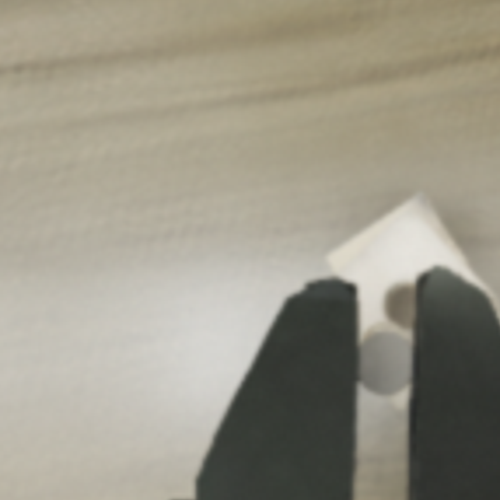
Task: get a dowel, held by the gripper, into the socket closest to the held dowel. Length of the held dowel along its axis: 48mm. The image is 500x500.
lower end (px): [384, 344]
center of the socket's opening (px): [405, 304]
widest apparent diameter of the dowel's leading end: 49 px
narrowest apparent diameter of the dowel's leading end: 45 px
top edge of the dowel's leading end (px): [385, 320]
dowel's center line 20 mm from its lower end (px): [385, 350]
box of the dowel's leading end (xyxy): [362, 320, 407, 369]
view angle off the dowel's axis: 3 degrees
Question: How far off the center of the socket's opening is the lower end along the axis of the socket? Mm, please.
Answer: Hard to tell when looking along the axis: probably 0 to 4 mm. A side view would help.
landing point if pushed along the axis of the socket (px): [384, 344]
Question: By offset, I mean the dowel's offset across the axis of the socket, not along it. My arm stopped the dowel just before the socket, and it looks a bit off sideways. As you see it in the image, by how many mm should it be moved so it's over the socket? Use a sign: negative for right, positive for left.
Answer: -4 mm
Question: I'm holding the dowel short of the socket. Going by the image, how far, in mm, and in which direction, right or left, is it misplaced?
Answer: 4 mm, left
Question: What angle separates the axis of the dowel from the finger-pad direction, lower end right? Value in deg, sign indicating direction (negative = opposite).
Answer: 0
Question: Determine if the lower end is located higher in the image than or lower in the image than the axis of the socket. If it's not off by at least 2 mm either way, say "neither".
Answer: lower
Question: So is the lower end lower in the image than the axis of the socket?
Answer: yes
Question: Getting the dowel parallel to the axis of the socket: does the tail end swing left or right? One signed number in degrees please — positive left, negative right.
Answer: 1
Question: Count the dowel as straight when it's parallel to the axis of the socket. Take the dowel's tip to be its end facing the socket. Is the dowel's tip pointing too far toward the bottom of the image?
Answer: No
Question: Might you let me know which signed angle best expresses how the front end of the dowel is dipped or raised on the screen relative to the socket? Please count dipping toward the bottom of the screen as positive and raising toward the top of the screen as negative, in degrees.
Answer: -3°
